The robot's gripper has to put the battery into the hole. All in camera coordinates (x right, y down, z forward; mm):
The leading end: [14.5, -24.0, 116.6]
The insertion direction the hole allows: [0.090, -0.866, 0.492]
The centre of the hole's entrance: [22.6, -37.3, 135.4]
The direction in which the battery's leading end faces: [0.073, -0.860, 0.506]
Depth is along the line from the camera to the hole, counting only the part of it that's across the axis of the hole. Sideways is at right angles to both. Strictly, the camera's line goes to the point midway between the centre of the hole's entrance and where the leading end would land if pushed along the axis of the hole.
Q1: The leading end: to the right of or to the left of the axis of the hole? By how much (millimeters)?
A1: left, 5.1 mm
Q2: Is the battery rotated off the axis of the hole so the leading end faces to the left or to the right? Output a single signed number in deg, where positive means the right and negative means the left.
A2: -1
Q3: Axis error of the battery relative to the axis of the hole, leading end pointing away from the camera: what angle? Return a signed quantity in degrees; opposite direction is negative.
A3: +1
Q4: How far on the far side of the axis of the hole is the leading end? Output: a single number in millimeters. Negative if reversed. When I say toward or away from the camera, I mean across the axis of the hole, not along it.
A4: -10.4
